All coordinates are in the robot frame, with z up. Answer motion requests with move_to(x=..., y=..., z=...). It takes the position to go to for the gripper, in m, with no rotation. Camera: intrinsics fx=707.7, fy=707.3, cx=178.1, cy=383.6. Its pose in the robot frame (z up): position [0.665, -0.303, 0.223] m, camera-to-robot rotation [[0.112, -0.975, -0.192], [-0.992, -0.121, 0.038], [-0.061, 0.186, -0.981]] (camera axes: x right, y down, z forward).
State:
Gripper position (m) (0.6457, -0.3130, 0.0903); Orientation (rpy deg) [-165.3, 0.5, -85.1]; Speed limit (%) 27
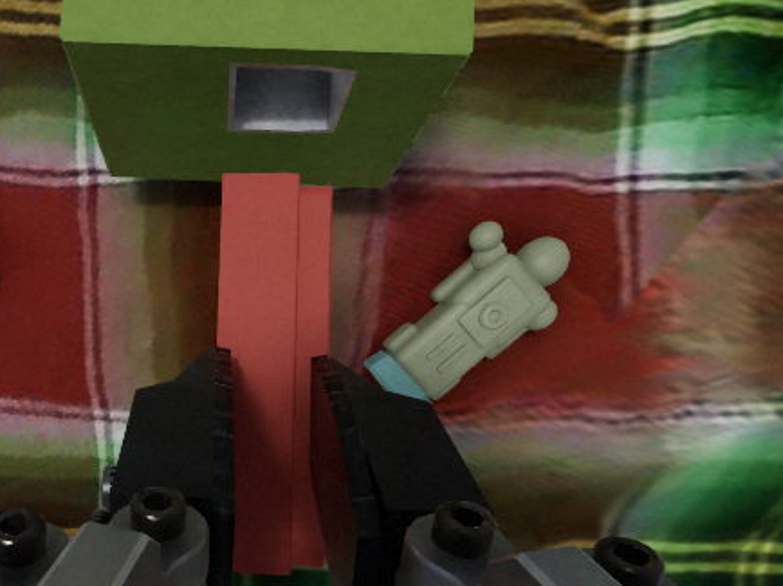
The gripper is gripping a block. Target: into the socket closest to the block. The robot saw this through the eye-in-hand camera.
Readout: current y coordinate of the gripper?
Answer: -0.3130

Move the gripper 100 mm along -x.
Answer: move_to(x=0.5457, y=-0.3130, z=0.0903)

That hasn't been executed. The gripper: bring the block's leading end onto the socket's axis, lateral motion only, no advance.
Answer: move_to(x=0.6442, y=-0.3141, z=0.0850)
